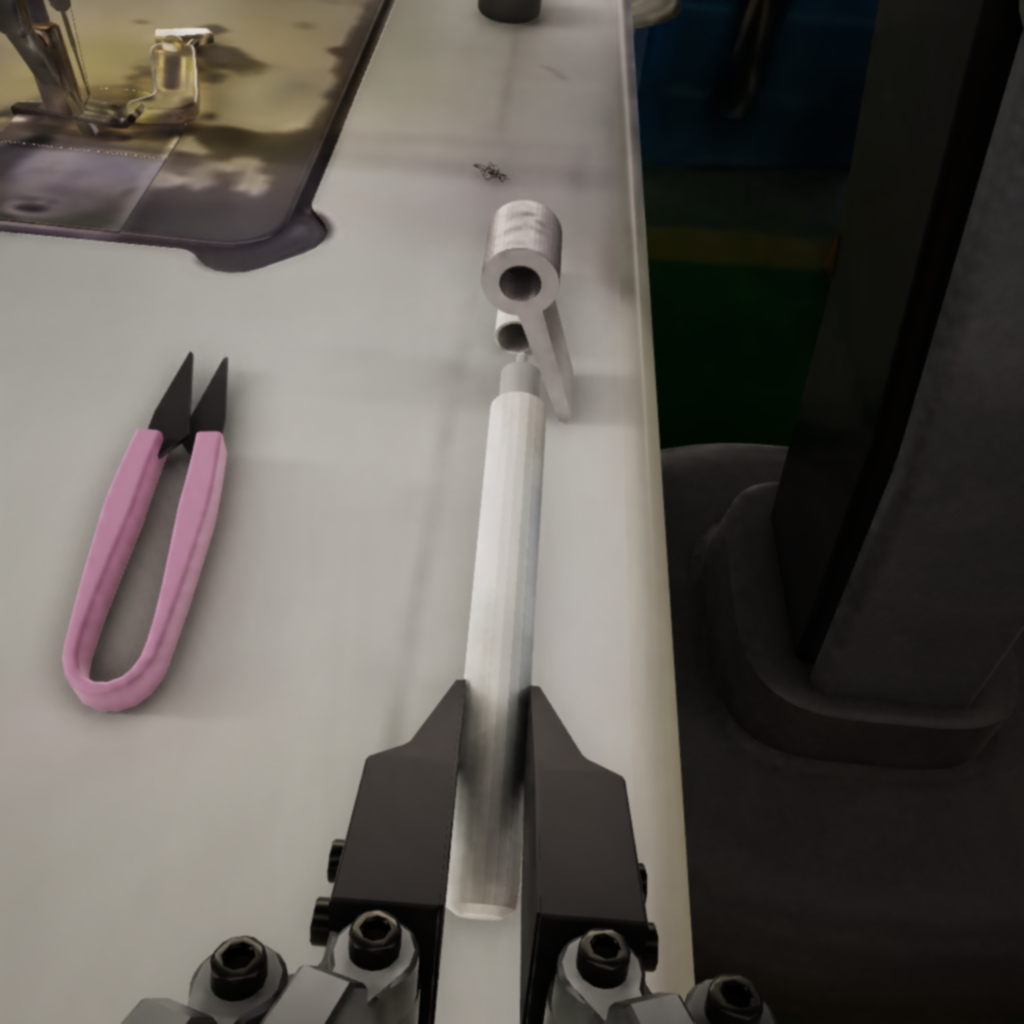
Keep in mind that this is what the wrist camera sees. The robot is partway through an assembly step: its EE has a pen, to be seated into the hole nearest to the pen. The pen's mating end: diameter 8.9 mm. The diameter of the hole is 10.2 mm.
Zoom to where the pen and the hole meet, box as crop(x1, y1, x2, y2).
crop(380, 160, 690, 470)
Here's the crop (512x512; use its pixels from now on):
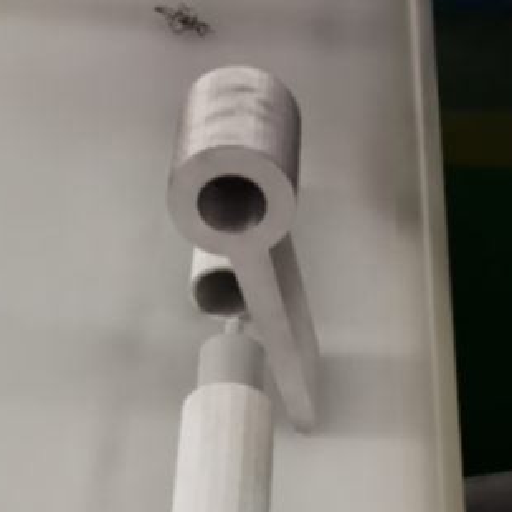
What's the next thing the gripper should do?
Swing the pen's rear end 8.6° to the near side, pivoting on its leading end. Shift the pen 2 mm left and 2 mm to the near side. Then slide it straight in.
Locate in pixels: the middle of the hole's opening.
(231, 204)
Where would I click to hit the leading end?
(235, 320)
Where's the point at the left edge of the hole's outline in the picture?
(196, 201)
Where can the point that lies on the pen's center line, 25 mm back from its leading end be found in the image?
(224, 467)
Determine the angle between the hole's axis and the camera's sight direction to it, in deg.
35.0°
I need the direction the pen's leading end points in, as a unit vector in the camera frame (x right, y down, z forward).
[0.06, -0.85, 0.52]
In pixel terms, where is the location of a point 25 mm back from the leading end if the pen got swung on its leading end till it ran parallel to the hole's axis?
(224, 448)
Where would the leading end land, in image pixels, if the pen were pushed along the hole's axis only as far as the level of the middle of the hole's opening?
(244, 217)
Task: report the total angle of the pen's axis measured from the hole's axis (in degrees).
8.7°
